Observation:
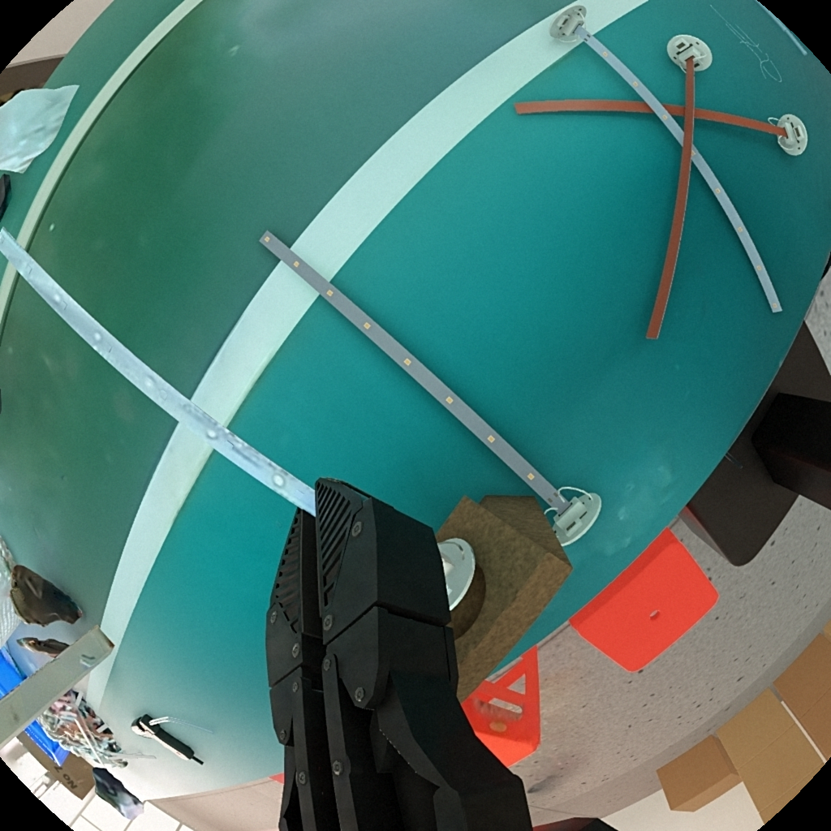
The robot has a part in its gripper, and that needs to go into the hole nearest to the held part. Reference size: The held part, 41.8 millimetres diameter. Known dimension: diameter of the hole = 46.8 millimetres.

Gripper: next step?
Tilt the part's back end 3° toward the bottom of the picture and 6° nearer to the camera, pivoting on its leading end. Move the part 7.9 mm toward the bottom of the picture. Then guide it straight in.
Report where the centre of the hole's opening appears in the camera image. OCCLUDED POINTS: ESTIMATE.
(447, 598)
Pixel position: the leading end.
(442, 578)
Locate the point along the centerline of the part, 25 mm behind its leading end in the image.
(401, 555)
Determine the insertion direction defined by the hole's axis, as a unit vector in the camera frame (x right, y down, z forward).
[0.72, 0.57, 0.39]
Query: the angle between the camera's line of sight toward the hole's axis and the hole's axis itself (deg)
48
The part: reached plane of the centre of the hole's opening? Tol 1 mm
No
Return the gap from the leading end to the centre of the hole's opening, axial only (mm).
8.3
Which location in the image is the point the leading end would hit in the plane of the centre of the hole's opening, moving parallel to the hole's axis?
(454, 584)
